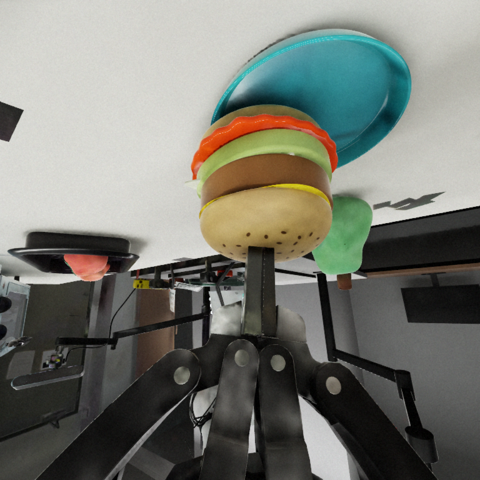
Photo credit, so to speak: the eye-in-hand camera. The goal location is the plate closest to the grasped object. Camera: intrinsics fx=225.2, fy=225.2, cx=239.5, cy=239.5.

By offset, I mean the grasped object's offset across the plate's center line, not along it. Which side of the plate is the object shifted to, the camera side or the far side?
The far side, 2.3 mm.
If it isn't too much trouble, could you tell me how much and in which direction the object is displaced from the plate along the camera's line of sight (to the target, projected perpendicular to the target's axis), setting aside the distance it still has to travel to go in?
2.3 mm away from the camera
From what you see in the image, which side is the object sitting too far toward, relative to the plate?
The left
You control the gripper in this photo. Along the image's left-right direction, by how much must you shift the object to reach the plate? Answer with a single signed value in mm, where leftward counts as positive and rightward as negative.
-24.4 mm
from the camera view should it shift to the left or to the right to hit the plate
to the right
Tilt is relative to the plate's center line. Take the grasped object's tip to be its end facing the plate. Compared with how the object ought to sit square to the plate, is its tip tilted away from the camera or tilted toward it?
Away from the camera
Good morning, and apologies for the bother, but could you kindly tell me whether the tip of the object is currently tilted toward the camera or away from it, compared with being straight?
Away
